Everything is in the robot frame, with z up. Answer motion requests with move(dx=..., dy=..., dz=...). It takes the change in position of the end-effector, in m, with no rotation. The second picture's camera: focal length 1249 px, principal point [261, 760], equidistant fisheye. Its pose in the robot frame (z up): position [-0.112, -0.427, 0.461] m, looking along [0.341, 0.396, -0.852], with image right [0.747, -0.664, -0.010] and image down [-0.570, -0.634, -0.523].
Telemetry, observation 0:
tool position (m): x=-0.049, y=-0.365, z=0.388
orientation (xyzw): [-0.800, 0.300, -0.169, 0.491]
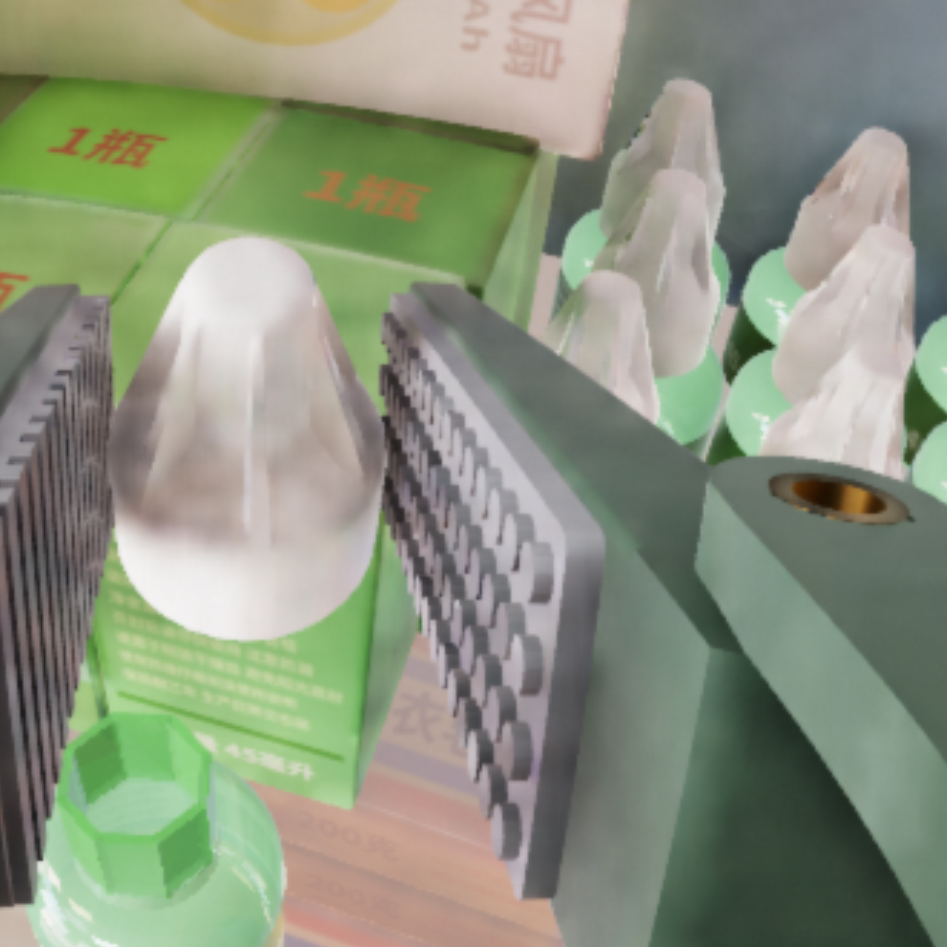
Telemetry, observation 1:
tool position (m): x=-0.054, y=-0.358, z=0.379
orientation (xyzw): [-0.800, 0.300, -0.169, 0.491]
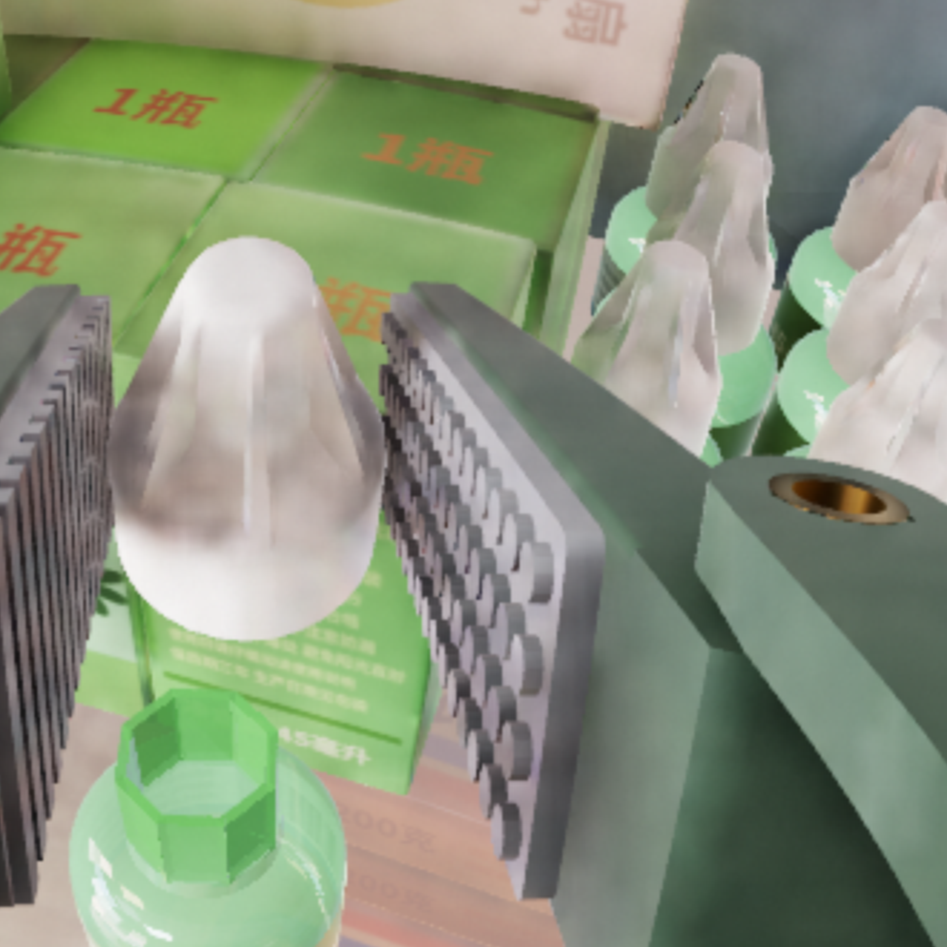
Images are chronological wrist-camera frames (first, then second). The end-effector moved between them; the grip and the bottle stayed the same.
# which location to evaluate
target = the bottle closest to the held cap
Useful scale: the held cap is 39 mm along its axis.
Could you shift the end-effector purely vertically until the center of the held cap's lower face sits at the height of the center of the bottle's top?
move(dx=0.000, dy=0.000, dz=-0.037)

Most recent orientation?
[-0.800, 0.300, -0.169, 0.491]

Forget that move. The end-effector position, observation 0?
x=-0.049, y=-0.365, z=0.388

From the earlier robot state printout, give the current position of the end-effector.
x=-0.054, y=-0.358, z=0.379

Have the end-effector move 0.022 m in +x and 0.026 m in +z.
move(dx=0.022, dy=0.000, dz=0.026)
